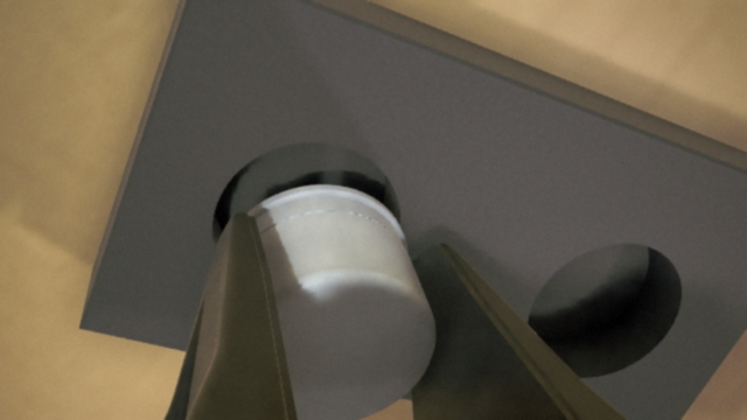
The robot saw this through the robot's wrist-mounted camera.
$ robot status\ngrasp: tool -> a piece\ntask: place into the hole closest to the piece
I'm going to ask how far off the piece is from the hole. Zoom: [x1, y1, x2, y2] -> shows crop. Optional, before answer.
[120, 10, 530, 420]
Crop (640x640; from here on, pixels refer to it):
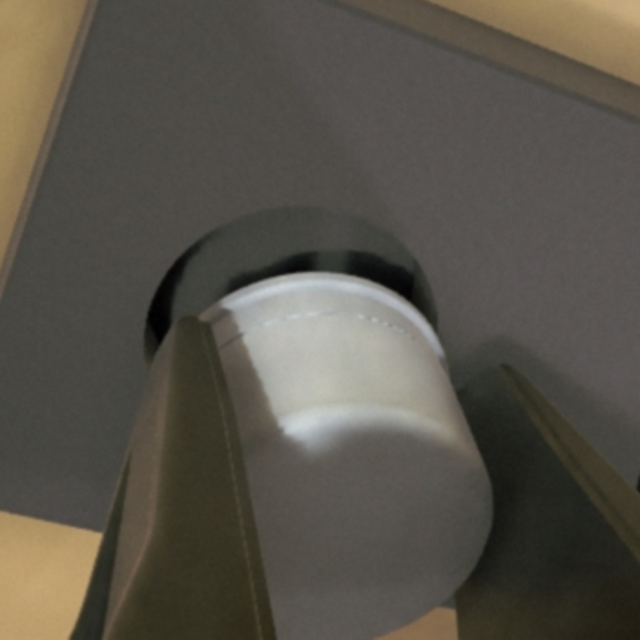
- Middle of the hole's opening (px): (294,341)
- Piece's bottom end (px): (304,394)
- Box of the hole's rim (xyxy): [143, 205, 437, 463]
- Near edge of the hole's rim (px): (263,209)
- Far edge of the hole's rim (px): (321,459)
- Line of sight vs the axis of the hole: 30 degrees
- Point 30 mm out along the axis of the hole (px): (330,500)
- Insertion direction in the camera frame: [-0.18, -0.47, 0.87]
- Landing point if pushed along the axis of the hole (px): (298,366)

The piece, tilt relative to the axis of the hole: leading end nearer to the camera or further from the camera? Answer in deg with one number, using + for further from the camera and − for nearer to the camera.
-5

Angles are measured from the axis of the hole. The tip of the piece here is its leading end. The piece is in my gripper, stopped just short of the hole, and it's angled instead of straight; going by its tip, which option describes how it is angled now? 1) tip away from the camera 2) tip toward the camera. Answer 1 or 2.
2

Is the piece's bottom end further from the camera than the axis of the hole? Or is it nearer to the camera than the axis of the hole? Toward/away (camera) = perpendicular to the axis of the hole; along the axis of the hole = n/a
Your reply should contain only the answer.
Further

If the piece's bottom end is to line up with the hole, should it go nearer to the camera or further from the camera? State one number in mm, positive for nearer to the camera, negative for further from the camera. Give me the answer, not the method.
+3.4
